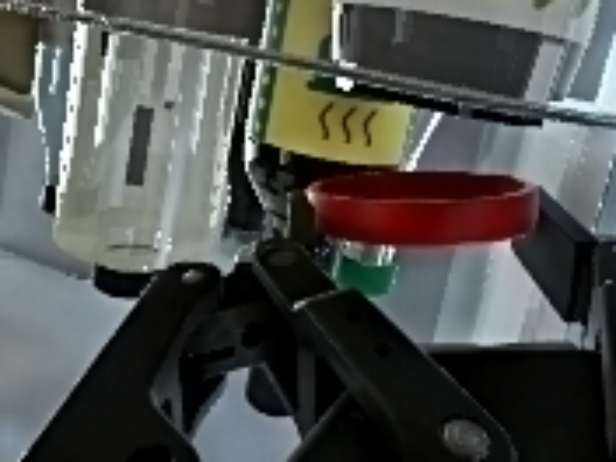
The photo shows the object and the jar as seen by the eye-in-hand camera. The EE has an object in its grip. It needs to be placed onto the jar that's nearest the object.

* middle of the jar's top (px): (436, 104)
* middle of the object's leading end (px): (417, 183)
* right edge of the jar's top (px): (542, 127)
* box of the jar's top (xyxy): [337, 83, 540, 129]
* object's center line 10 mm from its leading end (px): (418, 218)
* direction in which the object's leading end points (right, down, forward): [-0.03, -1.00, -0.02]
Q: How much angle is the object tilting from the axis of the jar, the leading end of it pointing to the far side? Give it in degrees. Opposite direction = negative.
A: +3.8
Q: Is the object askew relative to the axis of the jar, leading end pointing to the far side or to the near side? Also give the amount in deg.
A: 3.8 degrees to the far side
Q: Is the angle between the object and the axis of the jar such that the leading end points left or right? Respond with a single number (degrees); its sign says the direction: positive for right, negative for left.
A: -14.6
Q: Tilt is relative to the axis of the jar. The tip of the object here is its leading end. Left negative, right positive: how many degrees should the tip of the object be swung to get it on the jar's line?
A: 14.6°
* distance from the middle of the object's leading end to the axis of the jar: 0 mm
